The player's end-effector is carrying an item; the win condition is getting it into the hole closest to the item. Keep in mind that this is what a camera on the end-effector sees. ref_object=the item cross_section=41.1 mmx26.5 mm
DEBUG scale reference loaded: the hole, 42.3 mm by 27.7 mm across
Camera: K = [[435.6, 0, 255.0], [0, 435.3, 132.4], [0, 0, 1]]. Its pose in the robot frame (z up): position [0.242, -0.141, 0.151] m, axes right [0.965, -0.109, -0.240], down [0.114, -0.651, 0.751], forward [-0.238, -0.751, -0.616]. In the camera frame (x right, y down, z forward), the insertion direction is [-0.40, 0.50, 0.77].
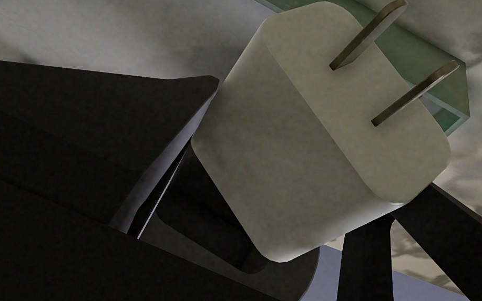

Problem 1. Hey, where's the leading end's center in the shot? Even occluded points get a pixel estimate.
(262, 177)
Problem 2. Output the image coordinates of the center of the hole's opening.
(222, 212)
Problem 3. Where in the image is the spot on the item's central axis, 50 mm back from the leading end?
(388, 66)
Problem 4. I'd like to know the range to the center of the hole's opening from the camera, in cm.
14.7 cm
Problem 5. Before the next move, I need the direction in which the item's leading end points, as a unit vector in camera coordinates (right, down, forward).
[-0.42, 0.46, 0.79]
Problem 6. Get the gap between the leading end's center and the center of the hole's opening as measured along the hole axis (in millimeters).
36.7 mm
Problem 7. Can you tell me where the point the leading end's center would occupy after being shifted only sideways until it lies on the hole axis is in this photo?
(269, 163)
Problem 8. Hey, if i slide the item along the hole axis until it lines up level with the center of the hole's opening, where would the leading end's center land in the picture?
(215, 225)
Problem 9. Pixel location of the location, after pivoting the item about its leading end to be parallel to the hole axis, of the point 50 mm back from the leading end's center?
(383, 55)
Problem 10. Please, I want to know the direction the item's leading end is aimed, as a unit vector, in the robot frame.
[-0.53, -0.84, -0.04]
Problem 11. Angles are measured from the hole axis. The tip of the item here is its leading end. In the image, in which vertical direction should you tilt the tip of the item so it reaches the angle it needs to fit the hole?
Down
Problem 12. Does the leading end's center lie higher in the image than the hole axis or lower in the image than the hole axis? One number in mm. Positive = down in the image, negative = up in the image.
4.9
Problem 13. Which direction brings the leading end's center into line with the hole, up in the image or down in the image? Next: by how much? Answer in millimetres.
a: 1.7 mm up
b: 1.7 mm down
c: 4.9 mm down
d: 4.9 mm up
d
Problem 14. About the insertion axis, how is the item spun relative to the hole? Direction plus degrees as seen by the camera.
CW 27°
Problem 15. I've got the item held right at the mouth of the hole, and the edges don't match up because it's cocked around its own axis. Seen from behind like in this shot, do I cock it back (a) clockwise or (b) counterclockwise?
b
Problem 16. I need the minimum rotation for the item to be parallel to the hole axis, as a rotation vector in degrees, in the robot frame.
[-2, 1, 1]
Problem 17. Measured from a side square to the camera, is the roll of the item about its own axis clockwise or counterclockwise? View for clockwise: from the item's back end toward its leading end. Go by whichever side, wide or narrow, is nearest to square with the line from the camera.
Clockwise
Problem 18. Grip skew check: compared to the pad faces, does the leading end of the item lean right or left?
Left
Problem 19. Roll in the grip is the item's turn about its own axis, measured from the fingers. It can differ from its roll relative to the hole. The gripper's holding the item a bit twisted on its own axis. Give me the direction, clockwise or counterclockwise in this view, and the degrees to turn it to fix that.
Counterclockwise, 35°
